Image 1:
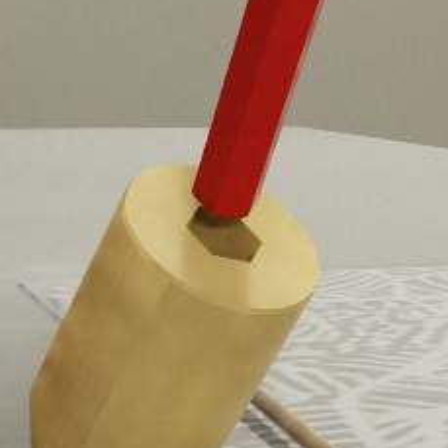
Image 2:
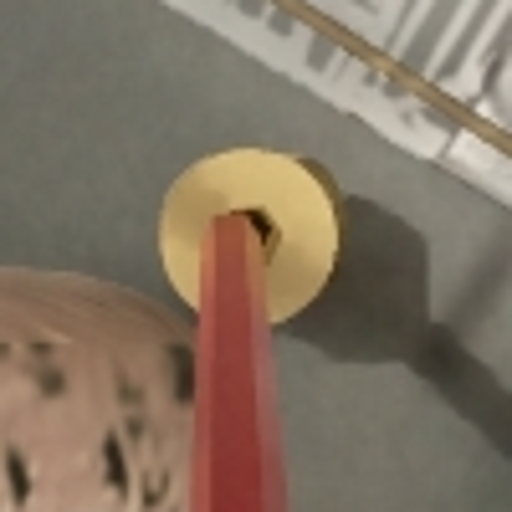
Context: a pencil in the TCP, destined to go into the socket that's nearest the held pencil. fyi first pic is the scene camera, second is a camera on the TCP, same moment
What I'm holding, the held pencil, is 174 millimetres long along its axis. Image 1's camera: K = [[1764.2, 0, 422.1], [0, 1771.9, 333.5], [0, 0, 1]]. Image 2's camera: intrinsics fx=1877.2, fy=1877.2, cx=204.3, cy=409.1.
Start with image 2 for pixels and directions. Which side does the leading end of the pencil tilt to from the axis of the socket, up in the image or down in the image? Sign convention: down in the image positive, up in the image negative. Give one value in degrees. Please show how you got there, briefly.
Leading end at (230,237)
50 mm back along its center line: (234,344)
If it were straight, that would be at (253,255)
The difference has a component of 89.9 px down in the image
At about 10.17 px/mm, that's 89.9 / 10.17 = 8.8 mm
Its rear end leans asin(8.8 / 50) = 10° that way, so its leading end points up in the image
=> -10
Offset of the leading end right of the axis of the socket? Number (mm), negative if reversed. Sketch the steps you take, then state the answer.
Leading end at (230,237), socket at (249,238)
Gap along the axis ≈ 2.7 mm
Pushed straight in, it lands at (229,236)
Its miss has a component of 19.2 px left
Scale that way ≈ 7.95 px/mm
Offset = 19.2 / 7.95 = 2.4 mm
=> -2.4
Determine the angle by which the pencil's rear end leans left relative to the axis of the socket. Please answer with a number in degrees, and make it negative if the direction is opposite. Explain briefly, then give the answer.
Leading end at (230,237)
50 mm back along its center line: (234,344)
If it were straight, that would be at (253,255)
The difference has a component of 18.5 px left
At about 10.16 px/mm, that's 18.5 / 10.16 = 1.8 mm
Its rear end leans asin(1.8 / 50) = 2° that way, so its leading end points right
=> 2
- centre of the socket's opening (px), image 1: (224,234)
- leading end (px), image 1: (223,199)
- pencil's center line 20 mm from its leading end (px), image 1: (271,48)
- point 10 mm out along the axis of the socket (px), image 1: (262,162)
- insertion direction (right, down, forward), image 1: [-0.45, 0.70, 0.56]
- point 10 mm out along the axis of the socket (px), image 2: (253,241)
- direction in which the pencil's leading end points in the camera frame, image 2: [0.01, -0.30, 0.95]
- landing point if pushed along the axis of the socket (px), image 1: (213,218)
